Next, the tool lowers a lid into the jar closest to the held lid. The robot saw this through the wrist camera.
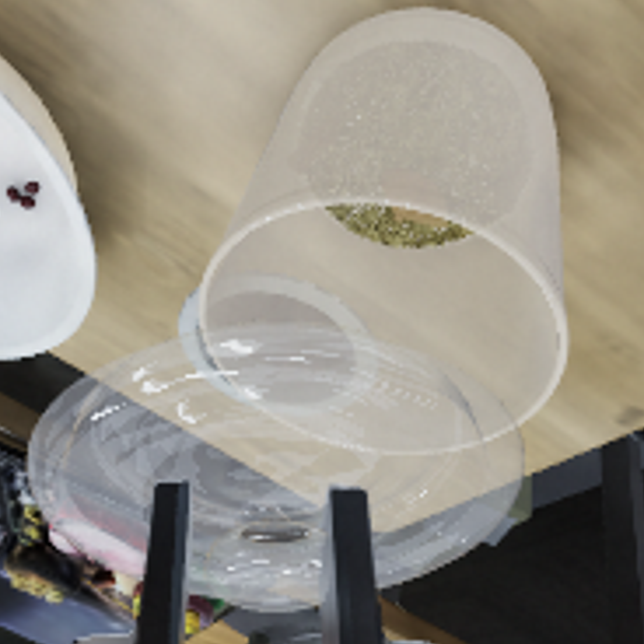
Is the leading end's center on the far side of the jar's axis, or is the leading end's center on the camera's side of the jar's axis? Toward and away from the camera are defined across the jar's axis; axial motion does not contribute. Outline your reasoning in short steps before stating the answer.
Leading end at (274, 446), jar at (371, 348)
Gap along the axis ≈ 40.1 mm
Pushed straight in, it lands at (314, 308)
Its miss has a component of 25.9 px towards the camera
Scale that way ≈ 2.87 px/mm
Offset = 25.9 / 2.87 = 9.0 mm
=> camera's side

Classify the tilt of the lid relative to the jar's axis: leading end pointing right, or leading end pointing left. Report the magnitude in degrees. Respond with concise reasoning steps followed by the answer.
Leading end at (274, 446)
30 mm back along its center line: (276, 590)
If it were straight, that would be at (234, 584)
The difference has a component of 42.0 px right
At about 5.71 px/mm, that's 42.0 / 5.71 = 7.4 mm
Its back end leans asin(7.4 / 30) = 14° that way, so its leading end points left
=> left, 14°

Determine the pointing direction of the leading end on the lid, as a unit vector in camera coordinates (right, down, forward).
[0.00, -0.77, 0.64]

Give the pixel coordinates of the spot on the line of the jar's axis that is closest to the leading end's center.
(341, 488)

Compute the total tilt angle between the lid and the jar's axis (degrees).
14°
